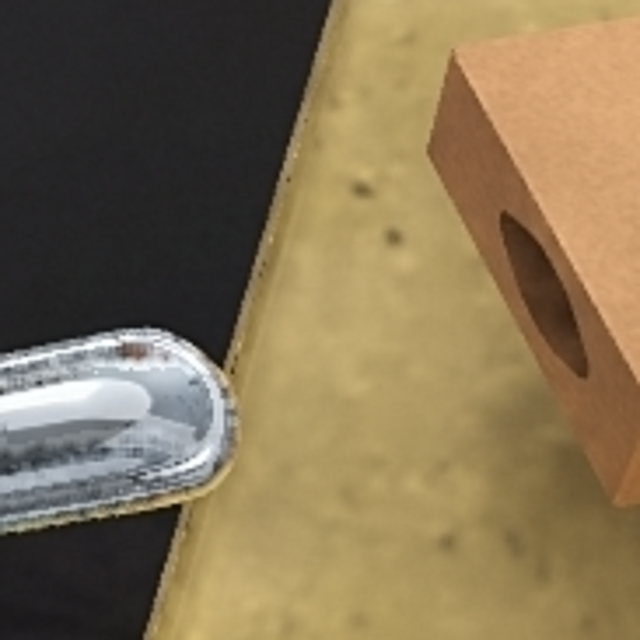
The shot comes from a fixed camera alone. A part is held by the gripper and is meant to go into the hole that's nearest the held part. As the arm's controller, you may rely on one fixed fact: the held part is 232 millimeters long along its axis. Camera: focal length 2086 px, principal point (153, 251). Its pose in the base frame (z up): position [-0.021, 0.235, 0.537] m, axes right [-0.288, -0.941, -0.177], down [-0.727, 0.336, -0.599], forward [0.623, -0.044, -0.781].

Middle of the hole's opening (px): (542, 293)
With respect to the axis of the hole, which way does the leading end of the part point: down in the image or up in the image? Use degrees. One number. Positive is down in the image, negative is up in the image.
0
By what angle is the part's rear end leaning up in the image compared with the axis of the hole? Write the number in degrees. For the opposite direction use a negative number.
0
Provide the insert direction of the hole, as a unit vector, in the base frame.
[0.00, -0.97, -0.26]
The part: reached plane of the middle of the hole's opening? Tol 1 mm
No
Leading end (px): (235, 397)
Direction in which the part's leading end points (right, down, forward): [0.95, -0.17, 0.25]
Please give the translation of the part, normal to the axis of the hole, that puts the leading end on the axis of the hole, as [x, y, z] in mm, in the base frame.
[0.3, -1.8, 6.7]
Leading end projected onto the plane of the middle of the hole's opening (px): (529, 339)
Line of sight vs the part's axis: 74°
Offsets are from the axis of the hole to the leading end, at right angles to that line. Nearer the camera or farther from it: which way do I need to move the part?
Nearer the camera.
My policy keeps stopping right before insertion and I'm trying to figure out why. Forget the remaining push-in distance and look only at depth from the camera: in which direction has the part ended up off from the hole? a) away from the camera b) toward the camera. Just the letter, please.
a
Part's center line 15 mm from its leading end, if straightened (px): (88, 426)
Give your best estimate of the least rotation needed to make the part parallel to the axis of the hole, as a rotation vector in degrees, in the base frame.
[0, 0, 0]
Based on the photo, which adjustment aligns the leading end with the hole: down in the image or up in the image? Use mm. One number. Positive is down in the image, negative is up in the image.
-4.3
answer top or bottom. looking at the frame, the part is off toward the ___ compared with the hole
bottom
